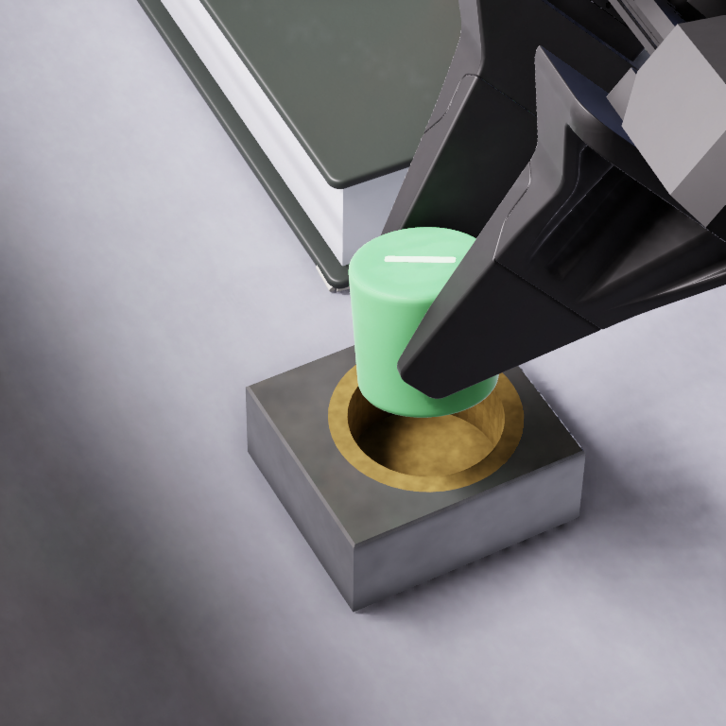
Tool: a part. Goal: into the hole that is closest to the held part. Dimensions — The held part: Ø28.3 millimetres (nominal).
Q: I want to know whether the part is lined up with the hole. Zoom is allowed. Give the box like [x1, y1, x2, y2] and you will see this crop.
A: [220, 130, 670, 580]
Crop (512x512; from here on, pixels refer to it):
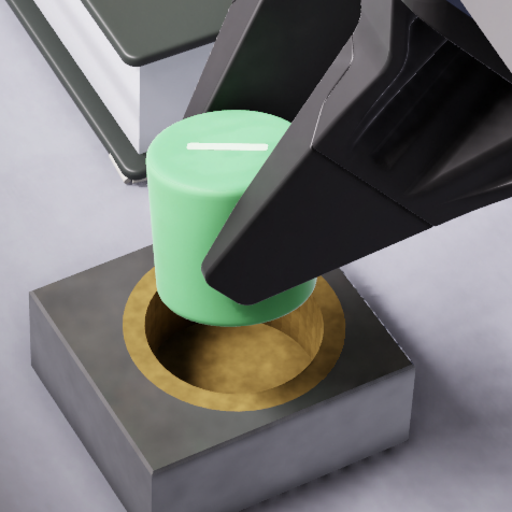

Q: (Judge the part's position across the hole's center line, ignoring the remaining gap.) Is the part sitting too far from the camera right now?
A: No

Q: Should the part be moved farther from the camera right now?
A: Yes

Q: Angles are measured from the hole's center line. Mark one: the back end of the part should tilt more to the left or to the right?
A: right

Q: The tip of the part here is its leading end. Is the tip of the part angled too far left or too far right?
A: Too far right

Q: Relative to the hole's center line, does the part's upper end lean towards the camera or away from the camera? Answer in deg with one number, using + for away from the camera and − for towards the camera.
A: +16
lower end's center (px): (237, 285)
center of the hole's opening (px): (234, 325)
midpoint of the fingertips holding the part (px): (206, 251)
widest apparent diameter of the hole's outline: 179 px
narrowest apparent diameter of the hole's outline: 135 px
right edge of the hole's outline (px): (323, 328)
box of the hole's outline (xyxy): [144, 258, 323, 394]
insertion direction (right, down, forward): [-0.01, 0.67, 0.74]
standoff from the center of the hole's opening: 18.9 mm
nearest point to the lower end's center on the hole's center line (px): (236, 255)
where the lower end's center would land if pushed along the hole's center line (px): (234, 355)
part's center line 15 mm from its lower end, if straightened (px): (239, 228)
